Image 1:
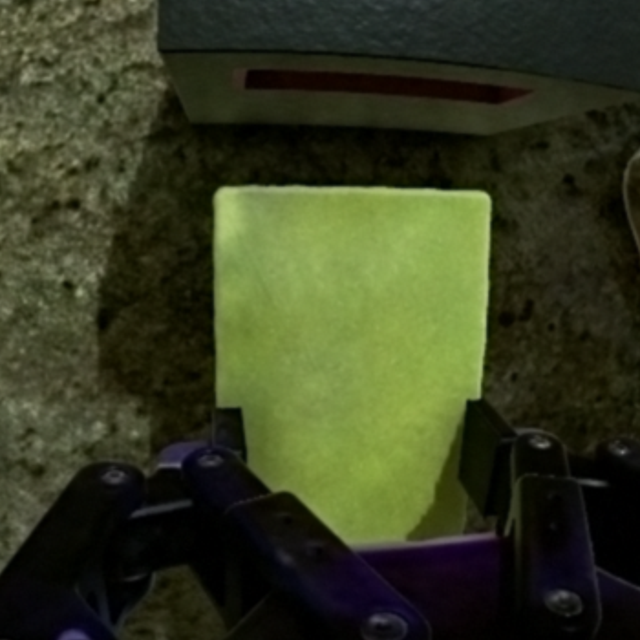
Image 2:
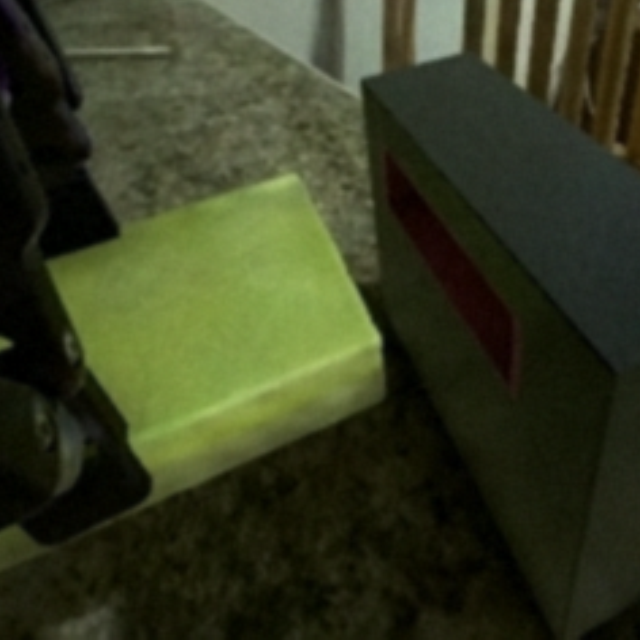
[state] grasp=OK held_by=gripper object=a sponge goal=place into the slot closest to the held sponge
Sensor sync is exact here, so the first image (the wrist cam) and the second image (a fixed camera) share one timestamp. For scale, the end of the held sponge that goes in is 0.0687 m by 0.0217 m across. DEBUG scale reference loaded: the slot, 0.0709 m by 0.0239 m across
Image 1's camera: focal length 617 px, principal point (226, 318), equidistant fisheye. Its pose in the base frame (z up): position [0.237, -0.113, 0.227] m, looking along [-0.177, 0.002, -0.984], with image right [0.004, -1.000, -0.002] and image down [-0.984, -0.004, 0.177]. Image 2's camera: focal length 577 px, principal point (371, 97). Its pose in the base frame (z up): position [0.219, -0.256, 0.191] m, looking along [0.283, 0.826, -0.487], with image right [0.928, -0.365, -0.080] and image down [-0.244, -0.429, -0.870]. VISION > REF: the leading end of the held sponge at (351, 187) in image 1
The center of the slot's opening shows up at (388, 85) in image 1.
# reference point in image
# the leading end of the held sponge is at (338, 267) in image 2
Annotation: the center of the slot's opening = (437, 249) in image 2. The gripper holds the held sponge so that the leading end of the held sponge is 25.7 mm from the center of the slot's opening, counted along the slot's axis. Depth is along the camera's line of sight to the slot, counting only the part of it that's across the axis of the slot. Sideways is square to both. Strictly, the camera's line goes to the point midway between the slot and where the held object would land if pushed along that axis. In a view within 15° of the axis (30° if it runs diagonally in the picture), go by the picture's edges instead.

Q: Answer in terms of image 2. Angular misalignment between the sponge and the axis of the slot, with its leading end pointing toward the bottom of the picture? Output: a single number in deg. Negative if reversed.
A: -1
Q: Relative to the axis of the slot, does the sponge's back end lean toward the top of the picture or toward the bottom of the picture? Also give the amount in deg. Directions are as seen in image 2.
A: down, 1°
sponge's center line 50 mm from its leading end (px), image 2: (147, 336)
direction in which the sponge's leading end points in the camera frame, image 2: [0.92, -0.25, 0.29]
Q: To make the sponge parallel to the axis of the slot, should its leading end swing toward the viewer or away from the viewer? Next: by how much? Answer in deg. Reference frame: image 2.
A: 0°
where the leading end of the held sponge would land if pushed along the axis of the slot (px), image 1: (350, 86)
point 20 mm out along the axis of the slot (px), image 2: (368, 273)
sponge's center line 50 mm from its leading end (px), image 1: (347, 381)
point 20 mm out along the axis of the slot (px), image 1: (389, 164)
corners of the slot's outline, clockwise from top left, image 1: (246, 69), (538, 90), (498, 104), (244, 89)
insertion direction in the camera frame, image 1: [0.00, -0.98, -0.18]
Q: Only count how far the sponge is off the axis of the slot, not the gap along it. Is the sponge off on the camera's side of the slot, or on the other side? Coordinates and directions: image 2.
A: the other side
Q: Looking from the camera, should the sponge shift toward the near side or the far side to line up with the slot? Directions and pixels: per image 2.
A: Near side
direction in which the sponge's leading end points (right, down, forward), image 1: [-0.01, -0.98, -0.18]
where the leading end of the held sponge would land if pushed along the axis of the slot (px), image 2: (423, 238)
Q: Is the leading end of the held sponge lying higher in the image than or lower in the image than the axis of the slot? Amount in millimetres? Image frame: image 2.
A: higher, 4.0 mm
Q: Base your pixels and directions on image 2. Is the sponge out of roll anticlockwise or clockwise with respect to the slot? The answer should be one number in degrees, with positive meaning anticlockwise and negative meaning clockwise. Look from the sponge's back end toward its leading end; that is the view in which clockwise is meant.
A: 0
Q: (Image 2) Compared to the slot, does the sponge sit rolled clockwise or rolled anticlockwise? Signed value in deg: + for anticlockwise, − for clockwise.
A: 0
